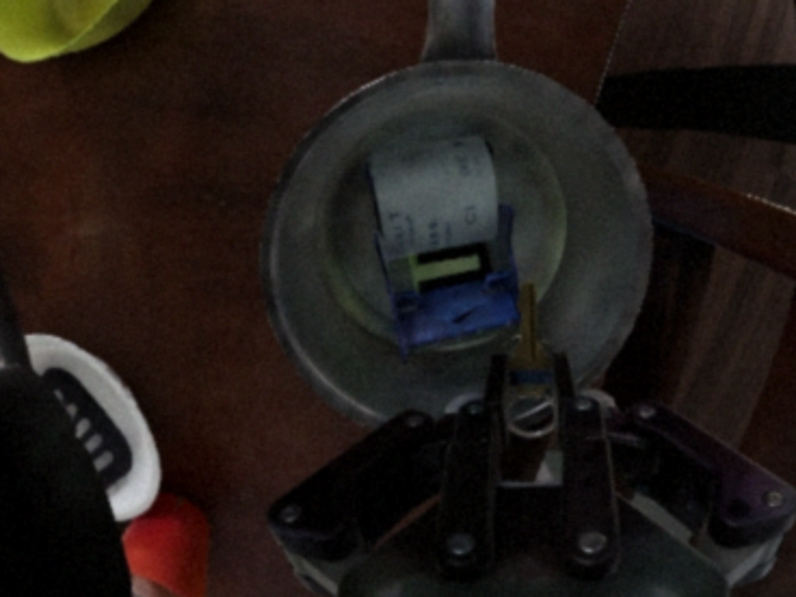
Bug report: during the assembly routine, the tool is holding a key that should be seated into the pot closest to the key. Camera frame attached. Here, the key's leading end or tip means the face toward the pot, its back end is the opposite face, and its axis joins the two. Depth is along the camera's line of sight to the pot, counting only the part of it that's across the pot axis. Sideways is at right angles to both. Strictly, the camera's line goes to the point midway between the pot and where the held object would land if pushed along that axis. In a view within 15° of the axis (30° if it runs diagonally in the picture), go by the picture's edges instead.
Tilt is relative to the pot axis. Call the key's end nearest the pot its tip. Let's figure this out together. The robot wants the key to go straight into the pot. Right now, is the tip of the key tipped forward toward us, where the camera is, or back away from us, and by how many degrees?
Back away from us, 9 degrees.

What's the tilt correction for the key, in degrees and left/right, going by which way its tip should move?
15° left

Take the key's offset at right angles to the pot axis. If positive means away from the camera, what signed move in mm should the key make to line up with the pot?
-52.7 mm

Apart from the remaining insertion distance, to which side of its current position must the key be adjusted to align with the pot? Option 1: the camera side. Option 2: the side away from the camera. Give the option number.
1
